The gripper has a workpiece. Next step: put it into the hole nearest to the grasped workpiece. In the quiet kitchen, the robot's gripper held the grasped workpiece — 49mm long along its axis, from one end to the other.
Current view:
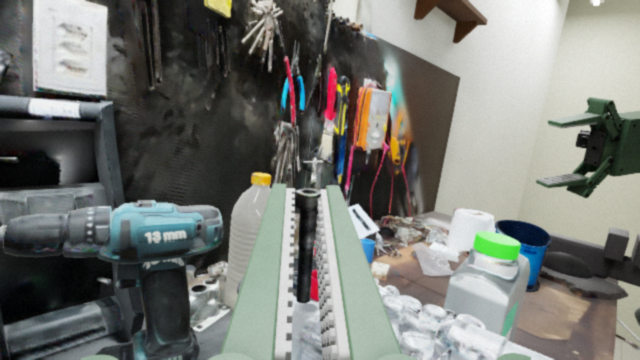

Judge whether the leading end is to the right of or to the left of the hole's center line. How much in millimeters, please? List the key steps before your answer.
Leading end at (303, 301), hole at (309, 307)
Gap along the axis ≈ 1.1 mm
Pushed straight in, it lands at (302, 304)
Its miss has a component of 6.6 px left
Scale that way ≈ 2.52 px/mm
Offset = 6.6 / 2.52 = 2.6 mm
=> 2.6 mm left
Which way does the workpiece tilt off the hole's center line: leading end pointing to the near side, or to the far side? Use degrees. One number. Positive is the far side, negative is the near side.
15
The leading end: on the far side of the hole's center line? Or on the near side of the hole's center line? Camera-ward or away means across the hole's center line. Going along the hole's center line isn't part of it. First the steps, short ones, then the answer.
Leading end at (303, 301), hole at (309, 307)
Gap along the axis ≈ 1.1 mm
Pushed straight in, it lands at (302, 304)
Its miss has a component of 2.3 px to the far side
Scale that way ≈ 1.31 px/mm
Offset = 2.3 / 1.31 = 1.8 mm
=> Far side
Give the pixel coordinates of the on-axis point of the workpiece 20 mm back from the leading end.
(305, 260)
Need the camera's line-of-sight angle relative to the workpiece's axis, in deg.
47
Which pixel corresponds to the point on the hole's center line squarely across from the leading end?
(309, 304)
